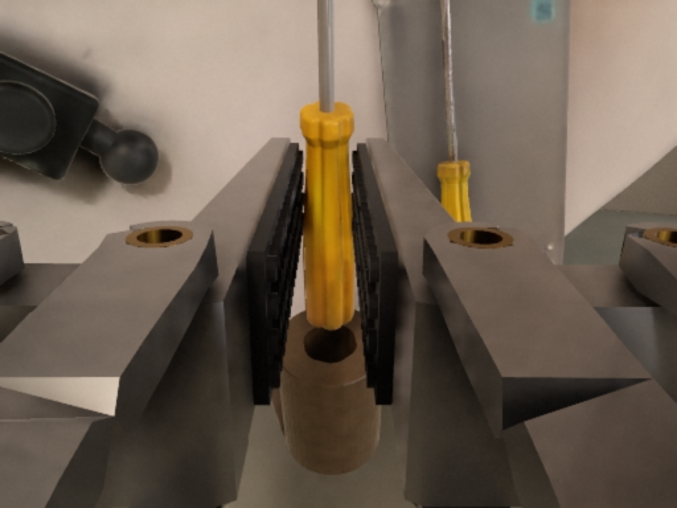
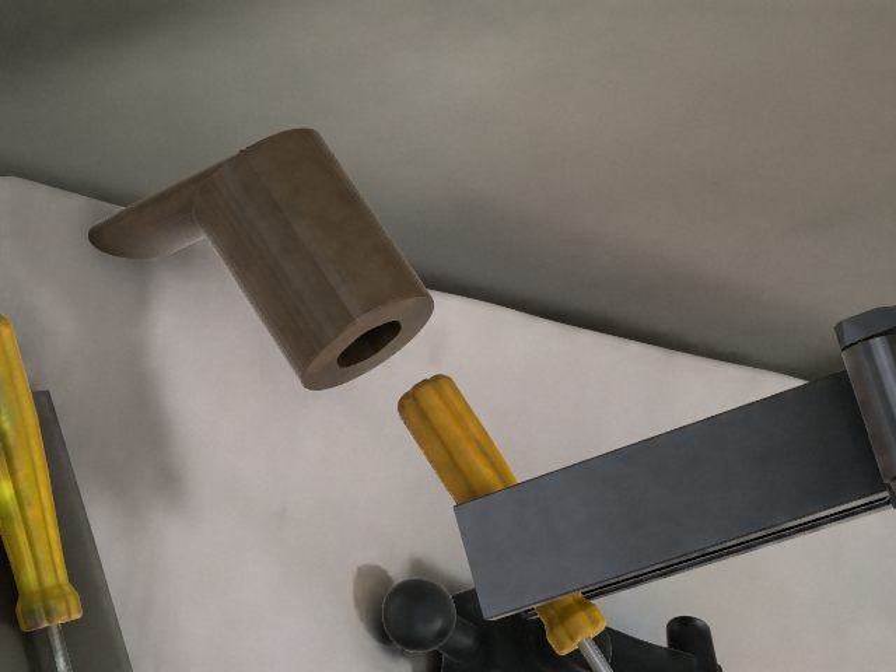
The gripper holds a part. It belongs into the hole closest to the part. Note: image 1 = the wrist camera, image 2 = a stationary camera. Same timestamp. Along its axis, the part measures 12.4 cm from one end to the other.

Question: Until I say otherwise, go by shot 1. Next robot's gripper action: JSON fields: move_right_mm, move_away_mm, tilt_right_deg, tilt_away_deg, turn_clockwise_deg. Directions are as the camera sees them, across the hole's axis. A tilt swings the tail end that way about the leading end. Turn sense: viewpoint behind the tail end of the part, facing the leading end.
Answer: {"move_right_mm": -0.1, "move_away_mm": 3.5, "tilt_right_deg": 0, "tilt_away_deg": -1, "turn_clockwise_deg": 0}
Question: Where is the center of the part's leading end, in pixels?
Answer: x=329, y=317
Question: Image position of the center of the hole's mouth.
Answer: x=329, y=342
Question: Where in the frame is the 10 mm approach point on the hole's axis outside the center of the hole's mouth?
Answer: x=329, y=317
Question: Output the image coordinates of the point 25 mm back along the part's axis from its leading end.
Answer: x=328, y=241
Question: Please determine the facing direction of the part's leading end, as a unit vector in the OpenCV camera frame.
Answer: [0.00, 0.79, 0.62]
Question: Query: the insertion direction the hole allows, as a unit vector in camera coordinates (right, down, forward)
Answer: [0.01, 0.78, 0.62]
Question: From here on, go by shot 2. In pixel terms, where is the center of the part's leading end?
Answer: x=419, y=388
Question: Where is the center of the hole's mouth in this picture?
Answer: x=369, y=344
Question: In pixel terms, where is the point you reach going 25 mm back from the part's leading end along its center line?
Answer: x=488, y=494
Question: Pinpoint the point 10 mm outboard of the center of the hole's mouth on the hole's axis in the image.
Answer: x=396, y=385
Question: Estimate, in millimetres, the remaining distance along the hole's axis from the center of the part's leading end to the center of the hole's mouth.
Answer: 13.4 mm
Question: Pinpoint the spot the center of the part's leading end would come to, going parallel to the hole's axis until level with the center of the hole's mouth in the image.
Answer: x=382, y=333
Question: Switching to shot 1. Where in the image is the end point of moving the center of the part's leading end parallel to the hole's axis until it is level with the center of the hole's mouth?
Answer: x=330, y=351
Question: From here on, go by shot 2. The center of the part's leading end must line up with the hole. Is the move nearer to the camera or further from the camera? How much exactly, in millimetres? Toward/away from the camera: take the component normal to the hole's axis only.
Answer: 1.0 mm further
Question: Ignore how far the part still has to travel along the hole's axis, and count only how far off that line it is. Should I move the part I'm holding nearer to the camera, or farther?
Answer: I should move it farther.
